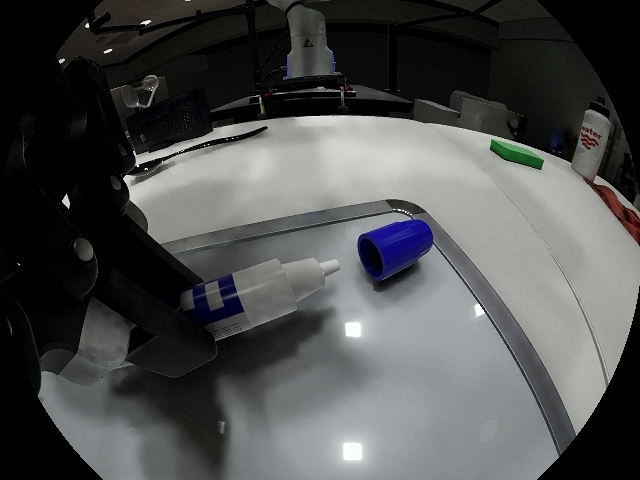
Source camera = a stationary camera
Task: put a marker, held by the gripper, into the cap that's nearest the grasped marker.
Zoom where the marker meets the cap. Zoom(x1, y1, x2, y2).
zoom(220, 150, 450, 380)
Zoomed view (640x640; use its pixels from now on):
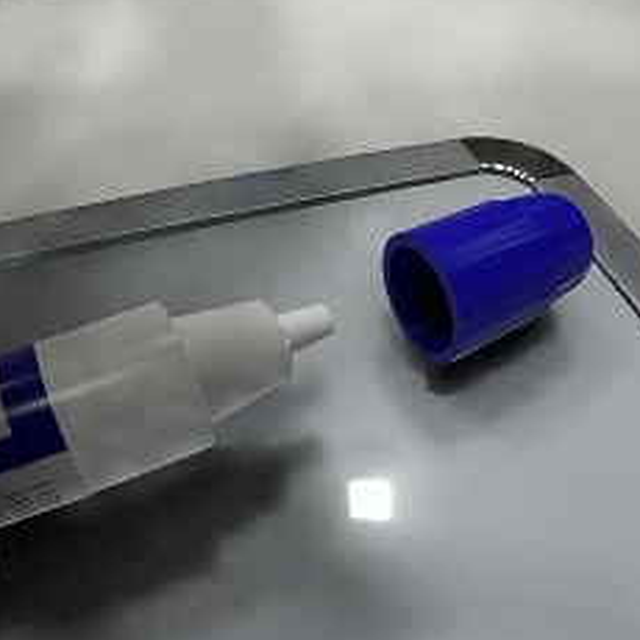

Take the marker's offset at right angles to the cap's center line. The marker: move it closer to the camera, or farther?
Farther

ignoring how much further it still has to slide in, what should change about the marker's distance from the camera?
make it farther

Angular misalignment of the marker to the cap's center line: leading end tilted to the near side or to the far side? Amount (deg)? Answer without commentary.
4° to the far side

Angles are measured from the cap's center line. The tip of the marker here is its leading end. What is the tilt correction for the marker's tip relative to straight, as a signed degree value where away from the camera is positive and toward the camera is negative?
-4°

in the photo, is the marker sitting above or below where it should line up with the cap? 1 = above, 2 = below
1

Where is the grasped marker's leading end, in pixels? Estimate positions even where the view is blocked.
(325, 318)

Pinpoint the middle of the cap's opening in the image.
(419, 300)

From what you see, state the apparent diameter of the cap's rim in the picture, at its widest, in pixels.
113

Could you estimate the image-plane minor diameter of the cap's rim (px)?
50

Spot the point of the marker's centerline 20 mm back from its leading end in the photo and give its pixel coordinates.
(169, 379)

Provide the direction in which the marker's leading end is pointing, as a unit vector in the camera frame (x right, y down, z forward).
[0.89, -0.30, 0.34]

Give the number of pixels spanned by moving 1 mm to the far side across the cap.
3.4

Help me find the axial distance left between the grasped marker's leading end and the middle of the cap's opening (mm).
13.7

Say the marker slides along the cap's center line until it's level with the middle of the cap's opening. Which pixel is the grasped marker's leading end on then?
(419, 281)

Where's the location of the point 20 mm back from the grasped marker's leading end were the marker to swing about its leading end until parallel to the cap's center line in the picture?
(168, 378)

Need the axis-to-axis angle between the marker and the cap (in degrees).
4
